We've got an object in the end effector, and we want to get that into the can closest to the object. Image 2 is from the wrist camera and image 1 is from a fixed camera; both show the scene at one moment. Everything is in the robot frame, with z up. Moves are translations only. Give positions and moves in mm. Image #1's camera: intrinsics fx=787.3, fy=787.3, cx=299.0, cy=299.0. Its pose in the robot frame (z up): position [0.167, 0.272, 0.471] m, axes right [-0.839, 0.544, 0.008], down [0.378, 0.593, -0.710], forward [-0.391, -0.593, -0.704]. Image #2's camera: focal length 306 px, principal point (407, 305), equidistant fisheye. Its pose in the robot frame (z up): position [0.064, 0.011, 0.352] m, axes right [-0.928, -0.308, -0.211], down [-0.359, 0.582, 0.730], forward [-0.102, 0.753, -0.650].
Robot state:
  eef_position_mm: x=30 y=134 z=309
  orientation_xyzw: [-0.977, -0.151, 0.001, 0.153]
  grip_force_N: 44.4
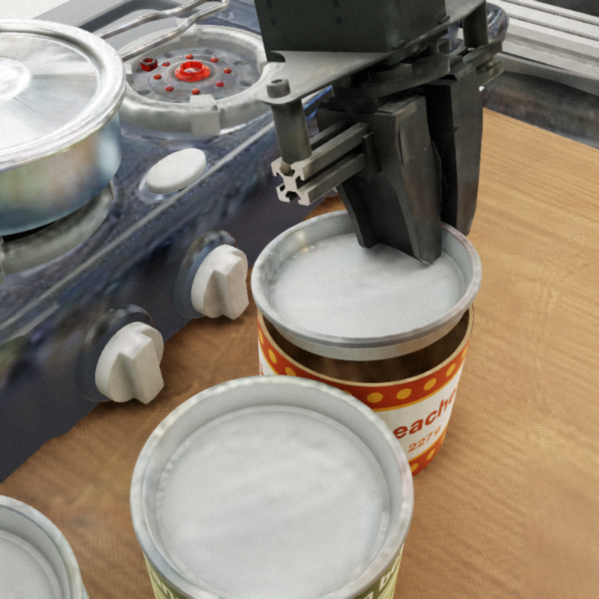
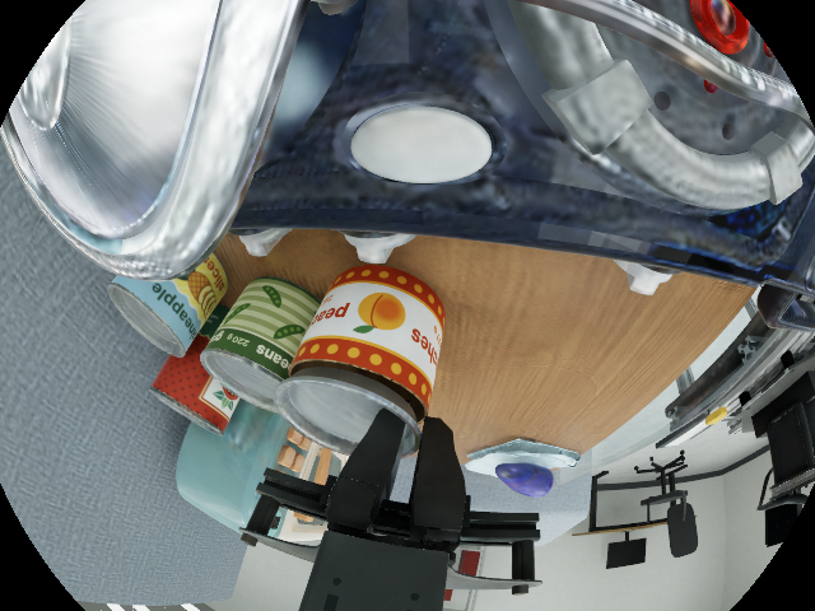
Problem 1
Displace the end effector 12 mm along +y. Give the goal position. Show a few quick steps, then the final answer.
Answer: Now at x=30 y=134 z=309
Move by x=0 y=12 z=0
x: 30 + 0 = 30
y: 134 + 12 = 146
z: 309 + 0 = 309
Answer: x=30 y=146 z=309

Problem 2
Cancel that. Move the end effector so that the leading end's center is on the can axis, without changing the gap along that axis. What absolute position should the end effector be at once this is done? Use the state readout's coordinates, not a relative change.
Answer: x=29 y=133 z=309

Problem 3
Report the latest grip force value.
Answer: 44.4 N
